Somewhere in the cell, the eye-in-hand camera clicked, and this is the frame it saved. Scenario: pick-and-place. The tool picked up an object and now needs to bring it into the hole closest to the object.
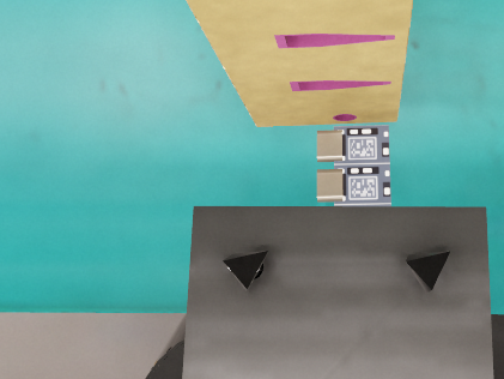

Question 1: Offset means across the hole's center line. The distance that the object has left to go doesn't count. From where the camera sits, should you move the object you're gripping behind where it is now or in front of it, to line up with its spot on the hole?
In front
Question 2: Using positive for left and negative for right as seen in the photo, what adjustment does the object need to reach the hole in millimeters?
+3.0 mm
